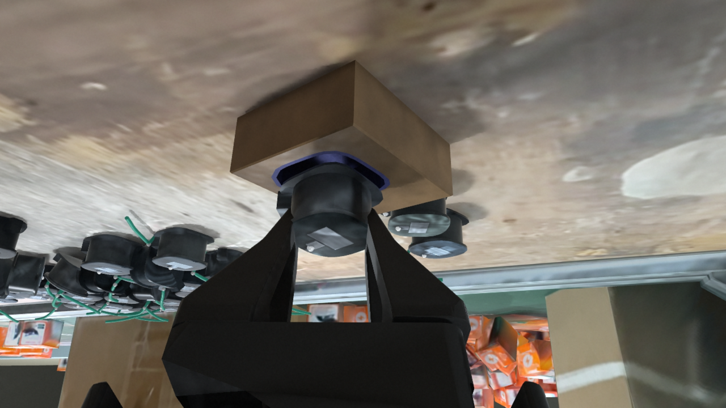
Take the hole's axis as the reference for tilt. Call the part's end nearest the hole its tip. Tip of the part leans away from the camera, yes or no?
Yes
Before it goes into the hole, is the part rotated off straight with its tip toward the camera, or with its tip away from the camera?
It's rotated with its tip away from the camera.
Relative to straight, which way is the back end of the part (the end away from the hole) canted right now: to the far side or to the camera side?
Camera side
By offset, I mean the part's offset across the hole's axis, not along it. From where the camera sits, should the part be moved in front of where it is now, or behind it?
in front
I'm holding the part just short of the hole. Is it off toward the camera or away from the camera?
It's off away from the camera.
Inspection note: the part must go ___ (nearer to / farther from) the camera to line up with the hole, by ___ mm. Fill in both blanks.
Nearer to, 3.8 mm
